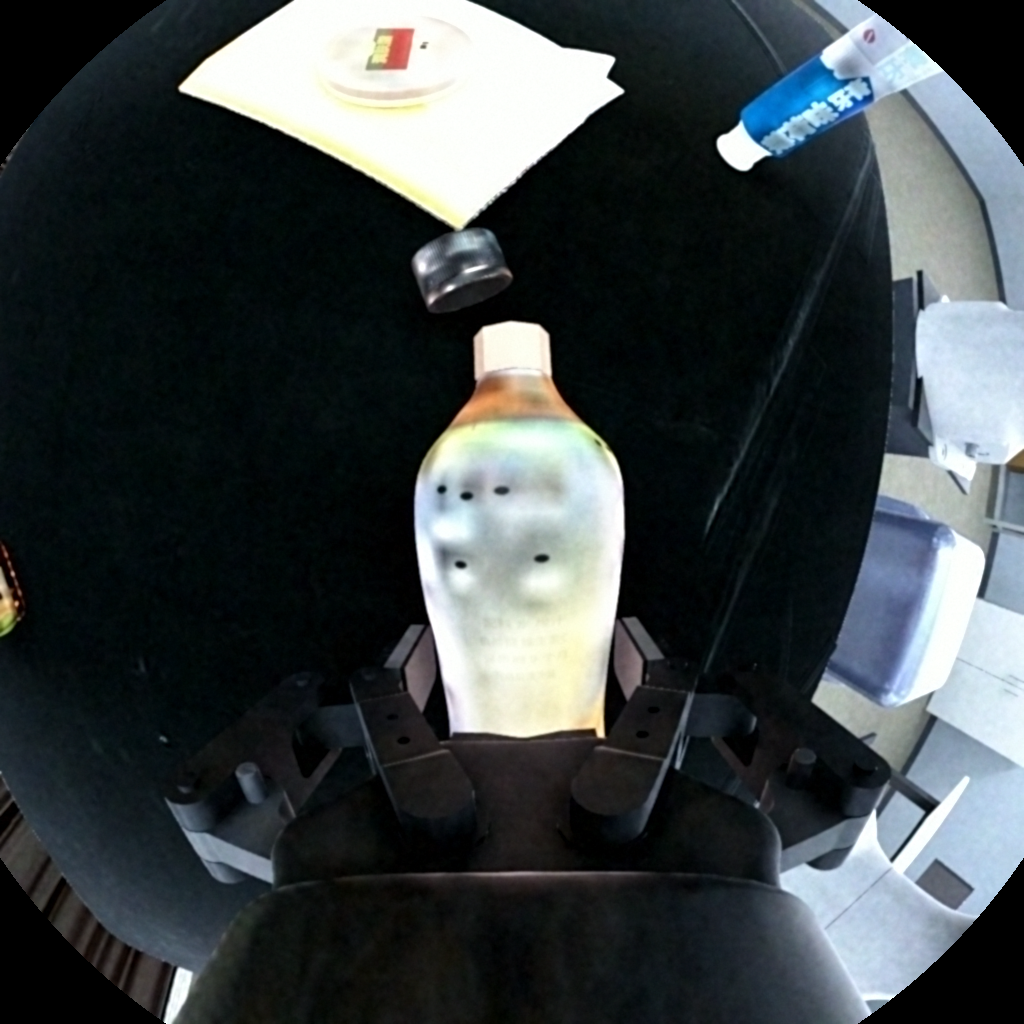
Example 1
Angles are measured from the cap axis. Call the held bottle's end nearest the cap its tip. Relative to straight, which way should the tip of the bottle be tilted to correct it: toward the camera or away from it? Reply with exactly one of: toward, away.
toward
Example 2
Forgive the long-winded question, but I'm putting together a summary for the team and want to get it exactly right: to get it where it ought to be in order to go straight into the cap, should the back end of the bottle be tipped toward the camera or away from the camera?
Away
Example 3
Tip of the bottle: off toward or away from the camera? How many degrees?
Away, 13°
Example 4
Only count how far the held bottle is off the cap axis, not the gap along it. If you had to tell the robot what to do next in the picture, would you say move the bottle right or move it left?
I'd say move it left.
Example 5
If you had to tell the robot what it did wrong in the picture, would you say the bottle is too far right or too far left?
I'd say it's too far right.
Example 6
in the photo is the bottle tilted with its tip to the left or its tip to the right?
right
